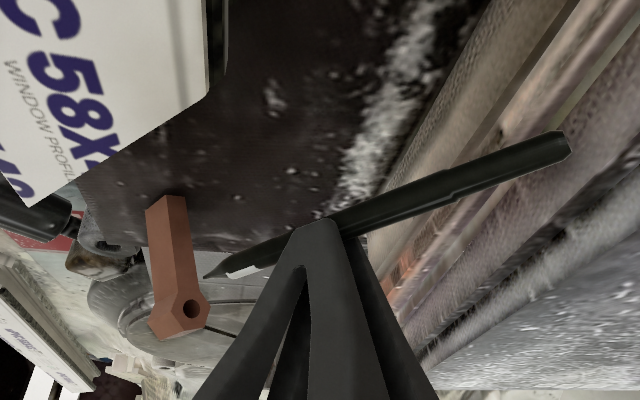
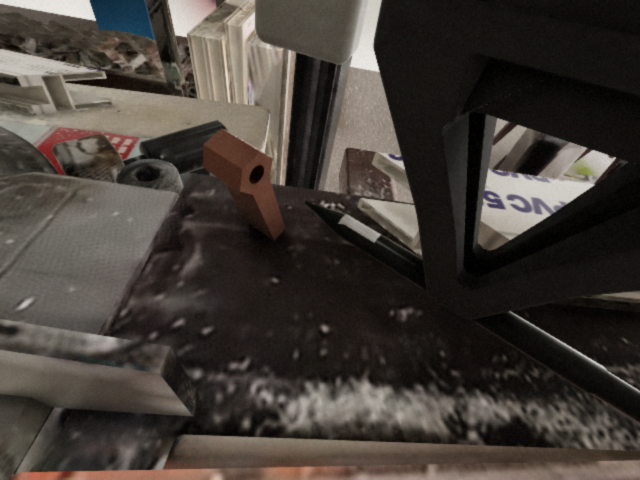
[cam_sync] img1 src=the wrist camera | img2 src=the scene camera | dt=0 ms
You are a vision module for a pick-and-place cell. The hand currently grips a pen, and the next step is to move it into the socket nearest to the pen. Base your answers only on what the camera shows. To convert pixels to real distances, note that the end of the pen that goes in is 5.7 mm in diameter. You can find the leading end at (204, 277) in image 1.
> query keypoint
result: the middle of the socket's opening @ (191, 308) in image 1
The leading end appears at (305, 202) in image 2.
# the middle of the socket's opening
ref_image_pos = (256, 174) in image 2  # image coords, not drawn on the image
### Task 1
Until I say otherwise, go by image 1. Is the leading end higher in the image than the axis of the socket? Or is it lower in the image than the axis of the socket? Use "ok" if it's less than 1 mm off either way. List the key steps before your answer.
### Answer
Leading end at (204, 277), socket at (191, 308)
Gap along the axis ≈ 19.5 mm
Pushed straight in, it lands at (178, 290)
Its miss has a component of 22.0 px up in the image
Scale that way ≈ 2.36 px/mm
Offset = 22.0 / 2.36 = 9.3 mm
Answer: Higher

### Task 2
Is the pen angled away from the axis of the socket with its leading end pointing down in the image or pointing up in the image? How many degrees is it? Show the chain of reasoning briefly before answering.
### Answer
Leading end at (204, 277)
50 mm back along its center line: (294, 243)
If it were straight, that would be at (290, 233)
The difference has a component of 10.9 px down in the image
At about 3.09 px/mm, that's 10.9 / 3.09 = 3.5 mm
Its rear end leans asin(3.5 / 50) = 4° that way, so its leading end points up in the image
Answer: 4° up

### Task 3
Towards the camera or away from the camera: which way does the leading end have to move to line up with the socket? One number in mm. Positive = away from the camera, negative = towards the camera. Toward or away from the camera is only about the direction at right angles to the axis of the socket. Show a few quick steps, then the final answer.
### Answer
Image 1: leading end at (204, 277), socket at (191, 308)
Image 2: leading end at (305, 202), socket at (256, 174)
Let g be the gap along the axis, d the offset away from image 1's camera, and s the offset downward in image 1
s ≈ -9.3 mm
In image 1 it looks 8.6 mm out along the axis: 0.55 g + 0.84 d + 0.04 s = 8.6
In image 2 it looks 21.5 mm out along the axis: 0.84 g - 0.06 d - 0.55 s = 21.5
Solving: g = 19.4 mm, d = -2.0 mm
Answer: 2.0
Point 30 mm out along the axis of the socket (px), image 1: (233, 290)
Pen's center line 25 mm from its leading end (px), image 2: (357, 234)
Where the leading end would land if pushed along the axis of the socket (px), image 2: (269, 179)

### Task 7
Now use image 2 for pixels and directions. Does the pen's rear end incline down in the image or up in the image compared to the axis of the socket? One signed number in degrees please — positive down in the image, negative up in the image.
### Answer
-1

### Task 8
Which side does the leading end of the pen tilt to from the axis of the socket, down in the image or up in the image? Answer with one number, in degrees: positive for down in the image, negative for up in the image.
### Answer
1
